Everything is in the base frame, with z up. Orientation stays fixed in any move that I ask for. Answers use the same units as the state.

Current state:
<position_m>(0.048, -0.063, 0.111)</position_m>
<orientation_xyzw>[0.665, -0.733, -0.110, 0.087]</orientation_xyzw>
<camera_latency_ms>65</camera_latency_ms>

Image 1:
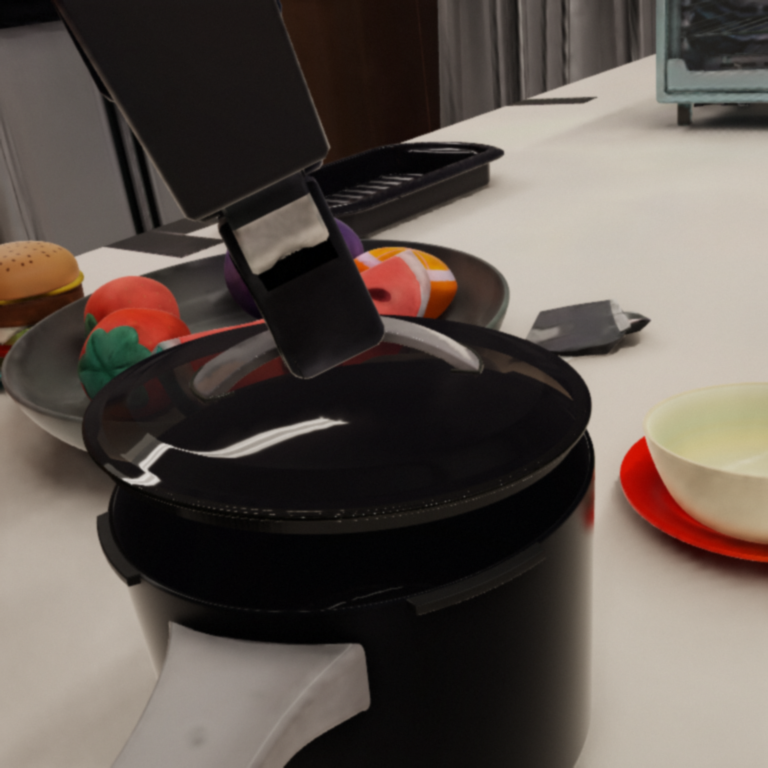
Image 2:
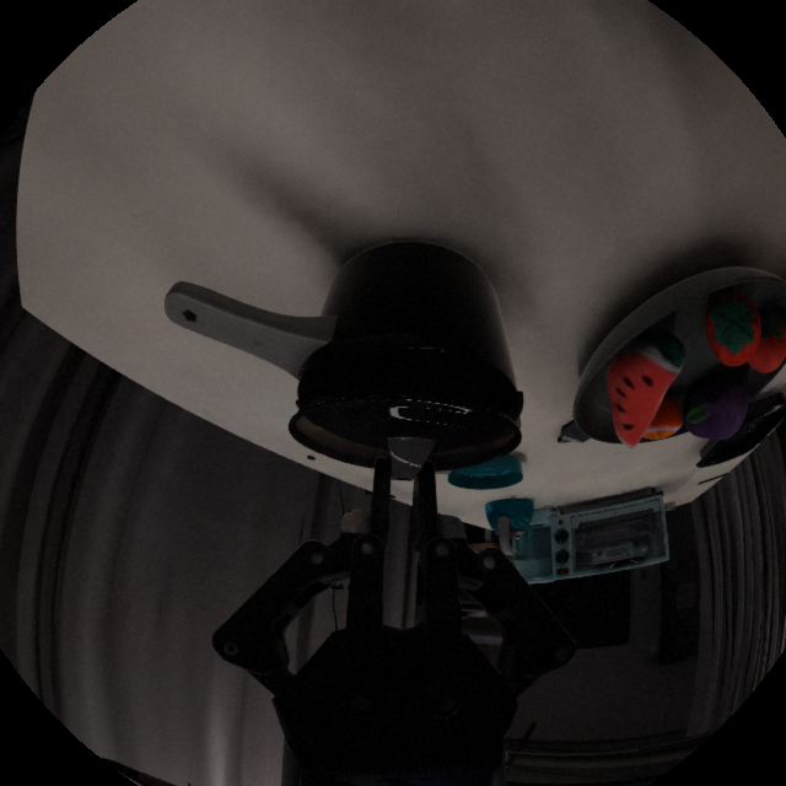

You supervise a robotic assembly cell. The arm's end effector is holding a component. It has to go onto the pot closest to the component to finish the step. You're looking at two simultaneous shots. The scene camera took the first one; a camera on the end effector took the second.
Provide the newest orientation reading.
[0.665, -0.733, -0.110, 0.087]
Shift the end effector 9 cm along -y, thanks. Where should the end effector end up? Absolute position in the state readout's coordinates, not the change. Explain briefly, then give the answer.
Now at (0.048, -0.063, 0.111)
Move by (0.000, -0.090, 0.000)
x: 0.048 + 0.000 = 0.048
y: -0.063 - 0.090 = -0.153
z: 0.111 + 0.000 = 0.111
So: (0.048, -0.153, 0.111)
